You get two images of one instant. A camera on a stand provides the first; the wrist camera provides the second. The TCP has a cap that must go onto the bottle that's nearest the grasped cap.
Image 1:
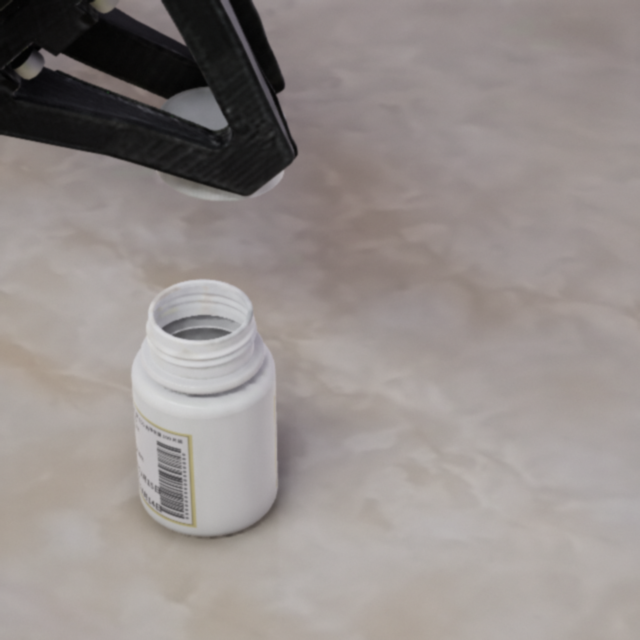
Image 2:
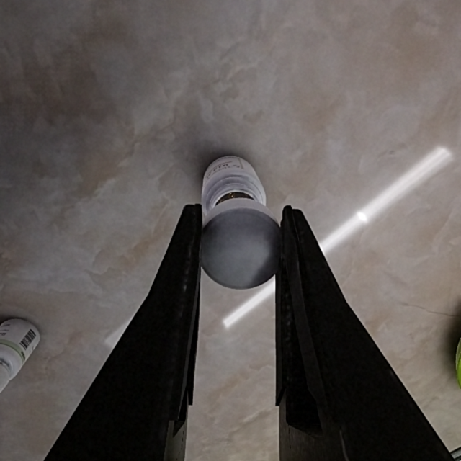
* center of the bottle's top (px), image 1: [200, 310]
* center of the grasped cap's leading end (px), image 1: [219, 166]
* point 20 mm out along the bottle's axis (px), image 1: [197, 240]
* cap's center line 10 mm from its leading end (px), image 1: [221, 128]
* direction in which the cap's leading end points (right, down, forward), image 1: [-0.07, 0.81, 0.58]
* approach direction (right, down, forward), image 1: [0.00, 0.79, 0.62]
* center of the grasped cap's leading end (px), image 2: [239, 237]
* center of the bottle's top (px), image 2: [236, 213]
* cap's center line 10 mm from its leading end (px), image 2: [241, 247]
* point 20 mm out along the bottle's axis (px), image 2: [239, 230]
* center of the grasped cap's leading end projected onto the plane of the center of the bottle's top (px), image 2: [233, 202]
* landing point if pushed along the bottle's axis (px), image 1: [225, 304]
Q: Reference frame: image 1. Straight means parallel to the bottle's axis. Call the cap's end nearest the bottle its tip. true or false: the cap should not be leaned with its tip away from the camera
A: false
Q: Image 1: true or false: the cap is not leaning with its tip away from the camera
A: true
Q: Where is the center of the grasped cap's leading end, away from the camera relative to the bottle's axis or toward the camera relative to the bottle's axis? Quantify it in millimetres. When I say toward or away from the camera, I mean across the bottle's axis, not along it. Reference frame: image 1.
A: 2 mm away
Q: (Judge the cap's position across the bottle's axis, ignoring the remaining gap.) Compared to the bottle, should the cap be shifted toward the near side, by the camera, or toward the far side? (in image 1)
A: Toward the near side, 2 mm.
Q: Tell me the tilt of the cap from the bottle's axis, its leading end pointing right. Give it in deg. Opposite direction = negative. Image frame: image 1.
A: -4
